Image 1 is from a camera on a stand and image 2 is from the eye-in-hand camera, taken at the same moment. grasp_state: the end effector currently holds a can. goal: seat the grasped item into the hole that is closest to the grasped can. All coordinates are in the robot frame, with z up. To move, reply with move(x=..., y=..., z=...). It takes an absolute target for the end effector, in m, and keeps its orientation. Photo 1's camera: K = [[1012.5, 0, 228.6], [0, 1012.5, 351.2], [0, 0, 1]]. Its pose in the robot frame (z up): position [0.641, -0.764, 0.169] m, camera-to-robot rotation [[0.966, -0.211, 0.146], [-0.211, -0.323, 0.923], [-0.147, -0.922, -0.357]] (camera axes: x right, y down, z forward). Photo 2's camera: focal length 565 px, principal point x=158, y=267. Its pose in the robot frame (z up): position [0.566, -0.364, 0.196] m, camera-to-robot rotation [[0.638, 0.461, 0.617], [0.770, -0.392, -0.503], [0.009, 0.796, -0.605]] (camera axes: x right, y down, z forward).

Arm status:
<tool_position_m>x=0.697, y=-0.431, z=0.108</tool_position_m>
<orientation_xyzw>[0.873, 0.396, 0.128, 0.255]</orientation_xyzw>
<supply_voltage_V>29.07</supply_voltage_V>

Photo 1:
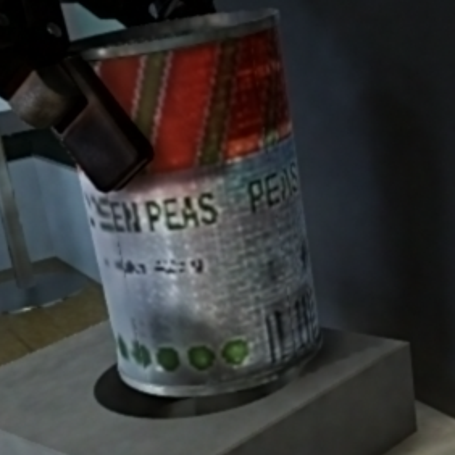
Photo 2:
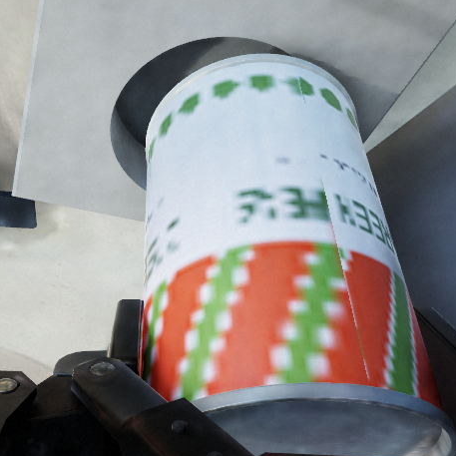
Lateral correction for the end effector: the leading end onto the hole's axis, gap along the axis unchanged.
move(x=0.687, y=-0.438, z=0.108)
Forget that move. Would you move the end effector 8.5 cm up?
move(x=0.697, y=-0.431, z=0.193)
